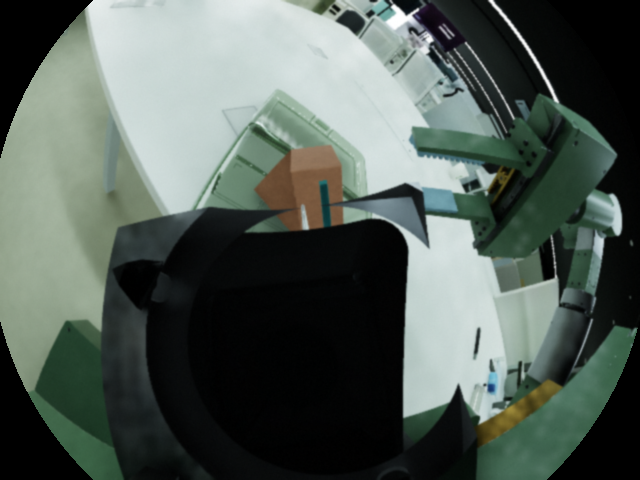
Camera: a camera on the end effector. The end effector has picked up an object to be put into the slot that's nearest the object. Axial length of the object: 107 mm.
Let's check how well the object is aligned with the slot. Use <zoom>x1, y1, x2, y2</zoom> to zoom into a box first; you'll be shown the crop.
<zoom>190, 120, 360, 290</zoom>
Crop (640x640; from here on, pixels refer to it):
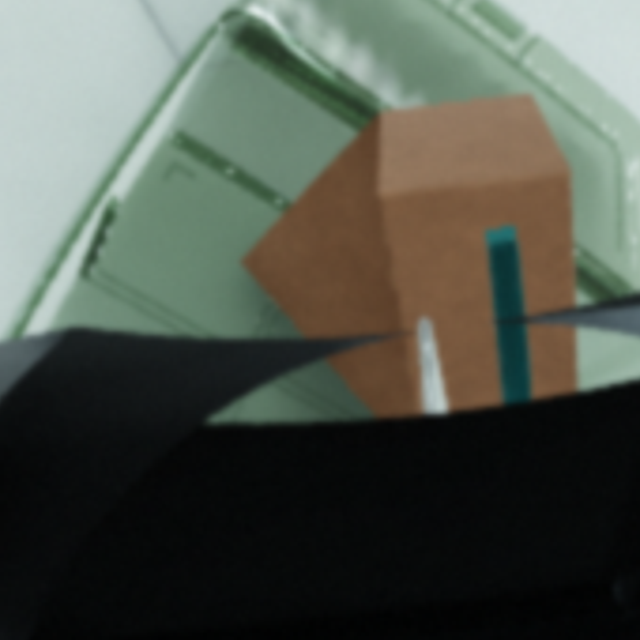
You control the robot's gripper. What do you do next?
Tilt the object's tail end 24° to the near side, pivoting on its leading end. Shift the object 14.0 mm right and 6.8 mm to the far side. Then guide it straight in.
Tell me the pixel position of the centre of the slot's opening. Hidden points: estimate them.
(515, 369)
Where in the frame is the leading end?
(439, 400)
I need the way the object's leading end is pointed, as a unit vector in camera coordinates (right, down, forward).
[-0.13, -0.90, 0.41]
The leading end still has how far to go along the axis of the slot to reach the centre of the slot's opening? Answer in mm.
14.3 mm
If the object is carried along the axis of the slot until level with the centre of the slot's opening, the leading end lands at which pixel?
(434, 352)
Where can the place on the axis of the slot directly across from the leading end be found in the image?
(525, 417)
